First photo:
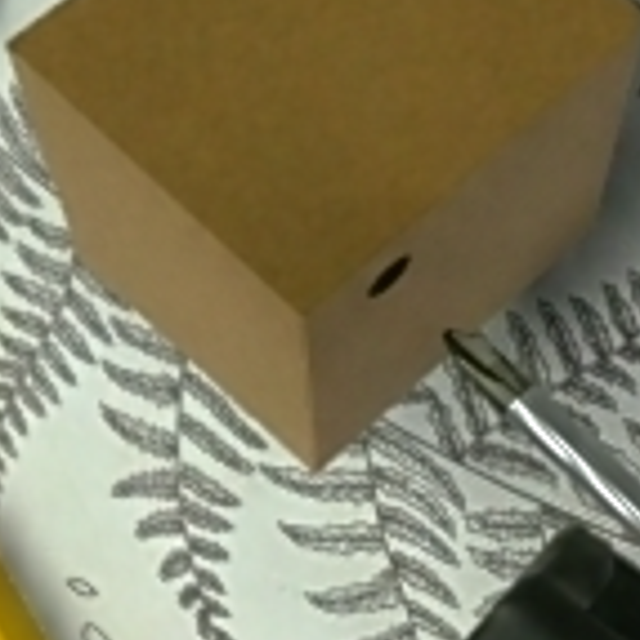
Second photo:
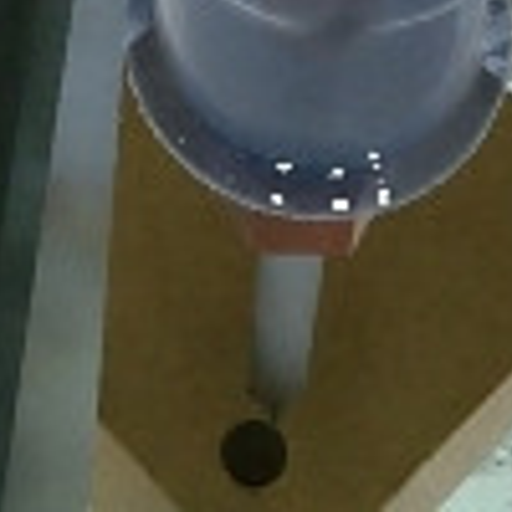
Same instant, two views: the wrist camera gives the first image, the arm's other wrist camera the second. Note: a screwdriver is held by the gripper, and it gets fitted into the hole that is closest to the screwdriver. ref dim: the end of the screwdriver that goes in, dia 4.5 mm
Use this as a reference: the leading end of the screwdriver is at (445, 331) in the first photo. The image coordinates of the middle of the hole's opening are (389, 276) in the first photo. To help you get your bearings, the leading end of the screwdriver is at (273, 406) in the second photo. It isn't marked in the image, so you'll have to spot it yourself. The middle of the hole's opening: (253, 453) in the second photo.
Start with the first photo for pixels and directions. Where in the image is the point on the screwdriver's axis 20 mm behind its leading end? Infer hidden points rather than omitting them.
(599, 474)
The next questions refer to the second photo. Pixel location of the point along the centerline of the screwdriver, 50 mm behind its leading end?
(295, 215)
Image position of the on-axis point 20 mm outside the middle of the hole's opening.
(264, 384)
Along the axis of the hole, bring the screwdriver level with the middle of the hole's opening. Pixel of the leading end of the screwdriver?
(269, 429)
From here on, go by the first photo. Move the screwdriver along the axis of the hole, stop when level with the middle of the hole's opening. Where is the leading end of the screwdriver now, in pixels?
(393, 282)
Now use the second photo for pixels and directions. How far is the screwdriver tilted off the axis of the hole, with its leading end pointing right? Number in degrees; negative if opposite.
0.7
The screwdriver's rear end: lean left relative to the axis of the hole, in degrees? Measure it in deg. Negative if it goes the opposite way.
0.7
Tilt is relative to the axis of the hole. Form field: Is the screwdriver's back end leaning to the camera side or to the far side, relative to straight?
The back end leans 2.1° to the camera side.
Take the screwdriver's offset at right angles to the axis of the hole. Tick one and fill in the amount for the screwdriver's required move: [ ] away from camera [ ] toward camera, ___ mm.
Toward camera, 2.3 mm
